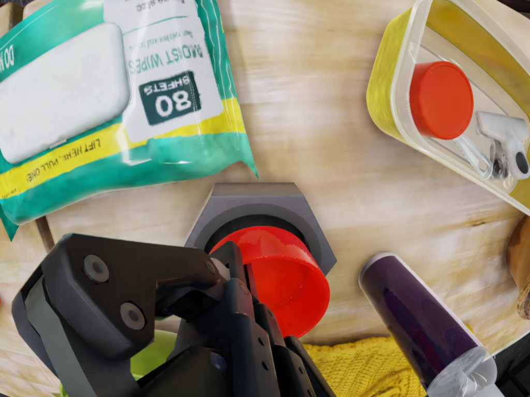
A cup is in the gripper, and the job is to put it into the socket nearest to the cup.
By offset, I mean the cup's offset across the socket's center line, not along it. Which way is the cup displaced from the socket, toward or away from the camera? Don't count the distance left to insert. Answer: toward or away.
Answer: toward

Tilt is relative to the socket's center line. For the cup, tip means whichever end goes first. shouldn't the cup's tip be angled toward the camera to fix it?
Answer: no

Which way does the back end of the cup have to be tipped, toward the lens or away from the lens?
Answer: Toward the lens

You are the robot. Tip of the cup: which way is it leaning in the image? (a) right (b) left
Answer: b
